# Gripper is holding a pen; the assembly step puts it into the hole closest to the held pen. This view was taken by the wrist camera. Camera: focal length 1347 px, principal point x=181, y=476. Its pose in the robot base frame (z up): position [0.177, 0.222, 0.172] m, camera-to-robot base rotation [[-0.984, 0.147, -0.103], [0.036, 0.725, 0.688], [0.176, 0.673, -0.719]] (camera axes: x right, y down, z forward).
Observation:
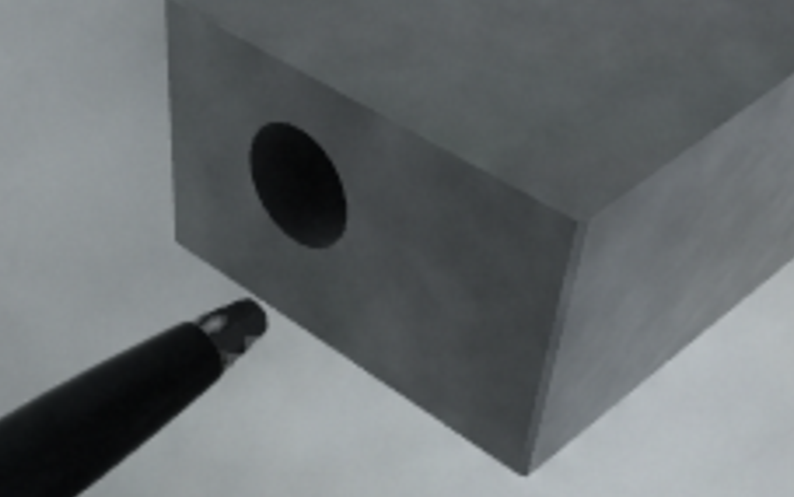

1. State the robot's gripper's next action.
Shift the pen 8 mm up in the image. Then slide it straight in.
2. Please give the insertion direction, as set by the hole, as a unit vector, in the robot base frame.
[-0.85, -0.05, -0.53]
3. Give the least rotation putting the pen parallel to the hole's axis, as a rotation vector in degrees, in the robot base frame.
[0, 0, -1]
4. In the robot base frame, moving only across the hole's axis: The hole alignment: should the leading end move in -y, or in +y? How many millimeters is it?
-y, 5 mm
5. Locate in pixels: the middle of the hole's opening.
x=297, y=186
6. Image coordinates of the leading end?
x=257, y=313
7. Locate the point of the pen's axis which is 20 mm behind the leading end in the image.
x=79, y=430
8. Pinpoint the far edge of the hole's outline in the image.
x=265, y=209
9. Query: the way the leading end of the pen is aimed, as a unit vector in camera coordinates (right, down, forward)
[0.74, -0.52, 0.42]
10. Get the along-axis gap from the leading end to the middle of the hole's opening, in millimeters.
11 mm
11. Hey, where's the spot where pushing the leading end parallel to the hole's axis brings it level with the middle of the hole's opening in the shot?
x=343, y=257
